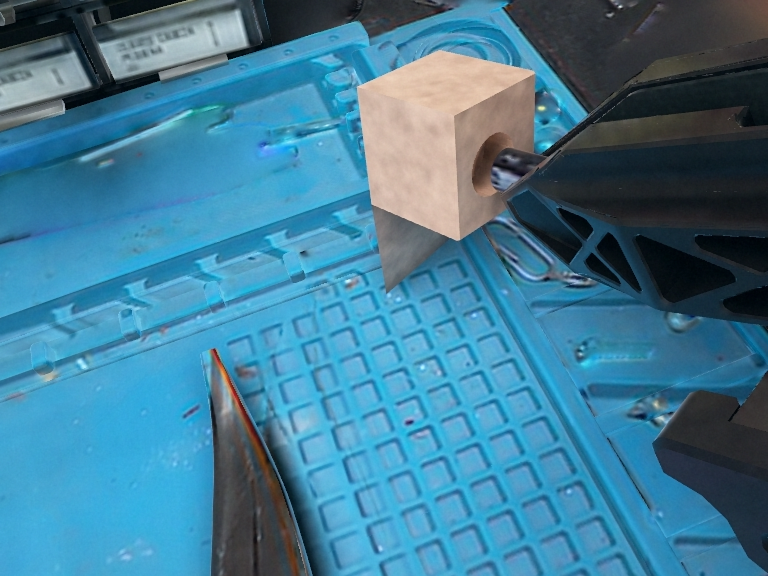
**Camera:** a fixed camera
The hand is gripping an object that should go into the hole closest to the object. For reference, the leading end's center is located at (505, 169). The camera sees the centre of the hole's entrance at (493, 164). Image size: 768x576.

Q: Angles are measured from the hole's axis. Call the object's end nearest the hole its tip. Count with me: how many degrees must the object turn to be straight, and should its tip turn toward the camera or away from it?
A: 3 degrees, toward the camera.
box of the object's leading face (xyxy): [490, 147, 519, 191]
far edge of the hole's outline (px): (510, 170)
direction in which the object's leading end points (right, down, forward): [-0.67, -0.33, 0.66]
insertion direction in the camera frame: [-0.70, -0.36, 0.62]
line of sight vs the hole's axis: 56°
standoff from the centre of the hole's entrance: 3.0 mm
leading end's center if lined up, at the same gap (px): (505, 169)
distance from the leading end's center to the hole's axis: 0.2 mm
